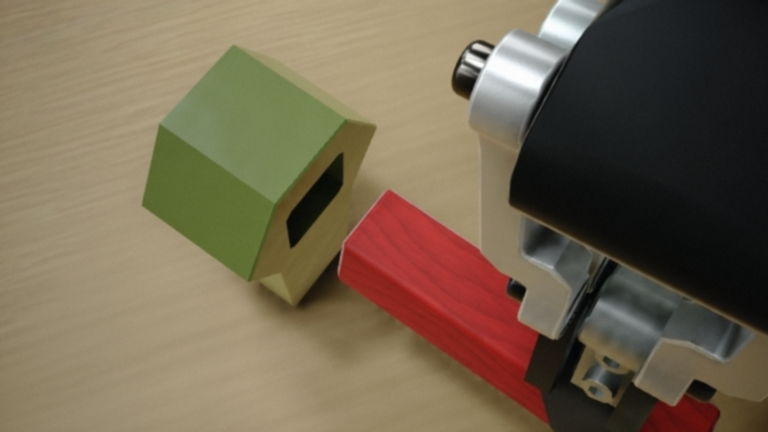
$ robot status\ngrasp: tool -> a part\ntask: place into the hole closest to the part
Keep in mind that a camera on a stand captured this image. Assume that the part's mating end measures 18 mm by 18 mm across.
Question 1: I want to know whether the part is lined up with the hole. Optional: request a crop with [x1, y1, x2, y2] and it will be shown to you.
[240, 30, 620, 410]
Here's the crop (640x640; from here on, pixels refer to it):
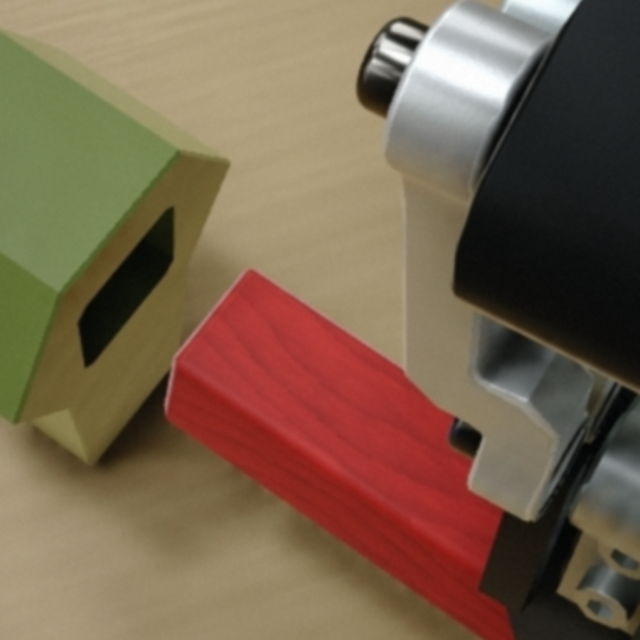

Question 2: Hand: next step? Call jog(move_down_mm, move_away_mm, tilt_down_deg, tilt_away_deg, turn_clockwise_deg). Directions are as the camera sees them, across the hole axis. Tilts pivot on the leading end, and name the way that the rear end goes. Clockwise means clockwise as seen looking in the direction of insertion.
jog(0.0, 0.1, 0, -1, -6)

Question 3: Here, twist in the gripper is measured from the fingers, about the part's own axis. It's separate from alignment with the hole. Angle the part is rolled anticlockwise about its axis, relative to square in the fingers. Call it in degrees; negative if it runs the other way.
5
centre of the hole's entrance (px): (128, 288)
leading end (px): (202, 339)
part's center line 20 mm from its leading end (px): (330, 426)
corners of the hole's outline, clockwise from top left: (174, 199), (174, 263), (85, 372), (76, 317)
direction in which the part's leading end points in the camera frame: [-0.82, -0.55, 0.17]
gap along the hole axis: 12.1 mm
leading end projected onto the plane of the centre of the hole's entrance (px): (128, 288)
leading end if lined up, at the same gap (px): (203, 339)
